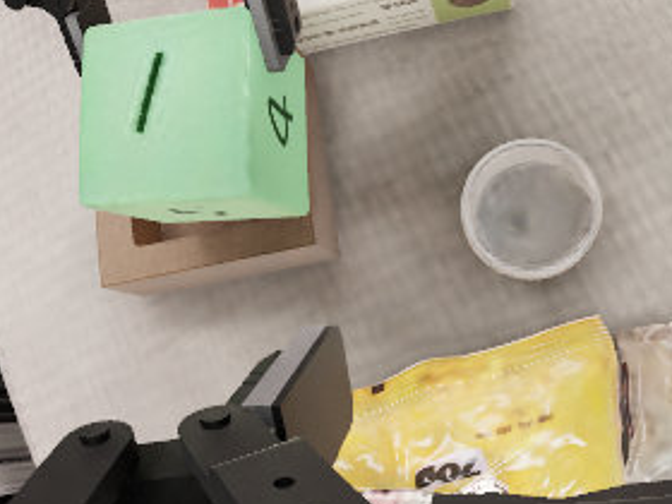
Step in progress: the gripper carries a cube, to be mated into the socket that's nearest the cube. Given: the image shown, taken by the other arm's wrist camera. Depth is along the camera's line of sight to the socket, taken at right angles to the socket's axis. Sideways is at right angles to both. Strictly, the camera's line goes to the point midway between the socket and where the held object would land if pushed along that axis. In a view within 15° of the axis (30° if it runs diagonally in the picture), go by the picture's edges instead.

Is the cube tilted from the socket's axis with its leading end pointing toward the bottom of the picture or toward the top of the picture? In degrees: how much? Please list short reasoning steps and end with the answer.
Leading end at (231, 140)
50 mm back along its center line: (180, 116)
If it were straight, that would be at (181, 104)
The difference has a component of 11.4 px toward the bottom of the picture
At about 2.65 px/mm, that's 11.4 / 2.65 = 4.3 mm
Its rear end leans asin(4.3 / 50) = 5° that way, so its leading end points toward the top of the picture
So: Up, 5°
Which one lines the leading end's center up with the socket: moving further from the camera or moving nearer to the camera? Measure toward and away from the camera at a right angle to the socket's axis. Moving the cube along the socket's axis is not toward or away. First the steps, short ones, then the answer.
Leading end at (231, 140), socket at (190, 162)
Gap along the axis ≈ 22.9 mm
Pushed straight in, it lands at (250, 154)
Its miss has a component of 46.6 px nearer to the camera
Scale that way ≈ 1.85 px/mm
Offset = 46.6 / 1.85 = 25.2 mm
So: Further
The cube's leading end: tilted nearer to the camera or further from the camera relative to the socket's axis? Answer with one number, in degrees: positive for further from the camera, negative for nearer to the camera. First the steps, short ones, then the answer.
If it were straight, the cube would be seen about 28° from end-on
It's seen about 26° from end-on
Its rear end leans 28 - 26 = 2° nearer to the camera, so its leading end points further from the camera
So: 2
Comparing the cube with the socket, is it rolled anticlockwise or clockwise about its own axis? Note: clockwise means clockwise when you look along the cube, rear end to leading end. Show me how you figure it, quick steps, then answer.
Across its leading end, its midline runs from (231, 219) to (233, 64)
Matched to the socket, that would run from (242, 218) to (222, 66)
So it's rolled about 9° clockwise
So: Clockwise
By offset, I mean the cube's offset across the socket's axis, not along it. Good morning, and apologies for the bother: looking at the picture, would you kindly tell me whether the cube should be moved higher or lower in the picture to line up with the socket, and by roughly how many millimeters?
Lower, by 18.3 mm
